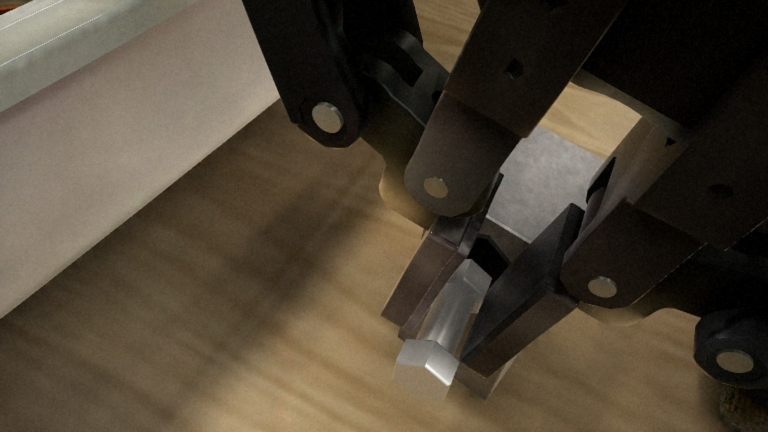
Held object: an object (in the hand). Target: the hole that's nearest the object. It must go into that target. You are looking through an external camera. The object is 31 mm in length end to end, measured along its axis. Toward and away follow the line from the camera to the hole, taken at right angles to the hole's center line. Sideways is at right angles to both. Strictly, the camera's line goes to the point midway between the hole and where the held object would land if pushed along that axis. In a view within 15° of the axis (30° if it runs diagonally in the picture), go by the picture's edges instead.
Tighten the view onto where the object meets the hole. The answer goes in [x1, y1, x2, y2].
[350, 170, 610, 430]
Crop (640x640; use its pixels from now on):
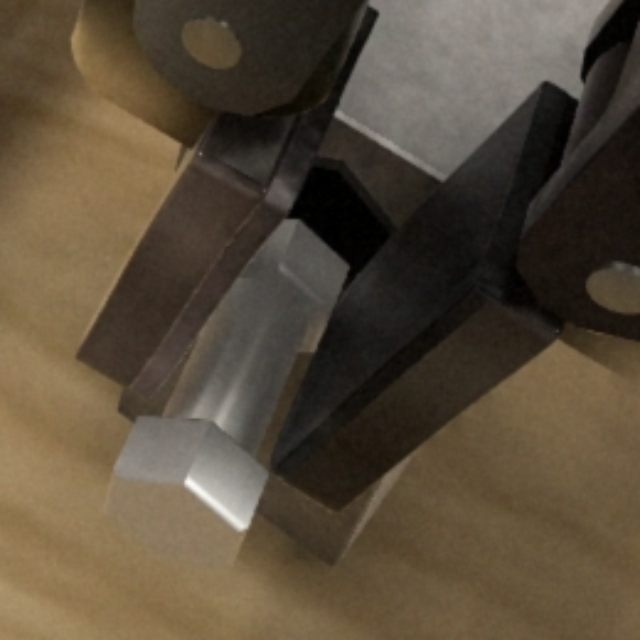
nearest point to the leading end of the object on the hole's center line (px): (296, 249)
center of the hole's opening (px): (319, 223)
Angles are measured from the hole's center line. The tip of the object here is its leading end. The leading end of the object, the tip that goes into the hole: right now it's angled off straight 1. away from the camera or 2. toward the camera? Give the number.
1
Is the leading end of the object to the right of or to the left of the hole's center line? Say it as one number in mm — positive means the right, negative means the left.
-0.2
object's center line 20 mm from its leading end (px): (215, 420)
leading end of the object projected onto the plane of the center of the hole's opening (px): (307, 234)
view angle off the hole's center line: 52°
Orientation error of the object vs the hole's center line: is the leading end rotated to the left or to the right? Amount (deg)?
13° left
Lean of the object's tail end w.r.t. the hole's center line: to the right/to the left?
right
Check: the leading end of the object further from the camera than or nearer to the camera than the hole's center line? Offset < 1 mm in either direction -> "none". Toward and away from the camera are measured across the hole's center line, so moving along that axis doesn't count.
further
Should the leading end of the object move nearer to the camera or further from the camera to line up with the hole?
nearer
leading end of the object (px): (284, 260)
